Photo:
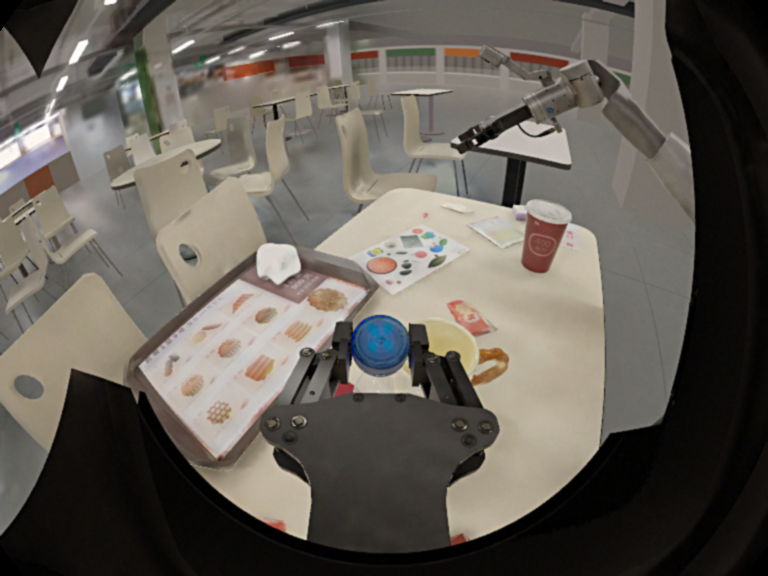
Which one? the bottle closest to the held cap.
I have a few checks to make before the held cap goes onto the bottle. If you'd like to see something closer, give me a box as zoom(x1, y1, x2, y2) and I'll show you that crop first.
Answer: zoom(310, 300, 420, 410)
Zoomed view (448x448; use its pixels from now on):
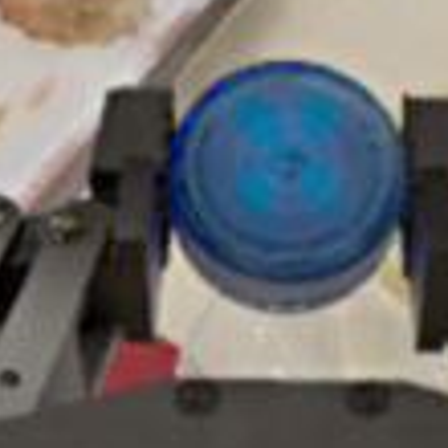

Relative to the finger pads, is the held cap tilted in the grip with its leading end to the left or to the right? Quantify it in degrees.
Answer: 0 deg

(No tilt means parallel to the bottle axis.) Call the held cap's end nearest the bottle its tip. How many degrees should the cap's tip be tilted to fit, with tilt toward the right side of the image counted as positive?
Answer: 4°

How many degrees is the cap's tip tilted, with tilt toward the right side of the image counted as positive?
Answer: -4°

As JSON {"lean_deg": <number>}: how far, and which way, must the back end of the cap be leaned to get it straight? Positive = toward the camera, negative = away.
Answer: {"lean_deg": -20}

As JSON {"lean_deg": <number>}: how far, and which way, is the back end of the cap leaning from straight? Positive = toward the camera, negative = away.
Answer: {"lean_deg": 20}

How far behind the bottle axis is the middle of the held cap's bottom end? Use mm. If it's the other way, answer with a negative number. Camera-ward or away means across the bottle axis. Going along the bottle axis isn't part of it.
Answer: -0.9

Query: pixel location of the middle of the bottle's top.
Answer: [356, 251]

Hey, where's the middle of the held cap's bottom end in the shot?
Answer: [285, 207]

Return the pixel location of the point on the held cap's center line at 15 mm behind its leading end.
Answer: [288, 168]

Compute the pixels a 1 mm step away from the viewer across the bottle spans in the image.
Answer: 5.4

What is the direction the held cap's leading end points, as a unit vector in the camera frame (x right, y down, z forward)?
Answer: [-0.04, 0.51, 0.86]

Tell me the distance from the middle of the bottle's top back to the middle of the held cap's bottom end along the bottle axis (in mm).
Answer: 12.3 mm

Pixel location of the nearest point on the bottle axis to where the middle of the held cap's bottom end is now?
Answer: [355, 198]

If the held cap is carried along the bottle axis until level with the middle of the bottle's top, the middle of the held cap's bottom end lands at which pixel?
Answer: [289, 259]

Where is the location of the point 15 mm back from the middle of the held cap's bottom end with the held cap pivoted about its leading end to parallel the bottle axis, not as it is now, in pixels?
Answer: [279, 135]
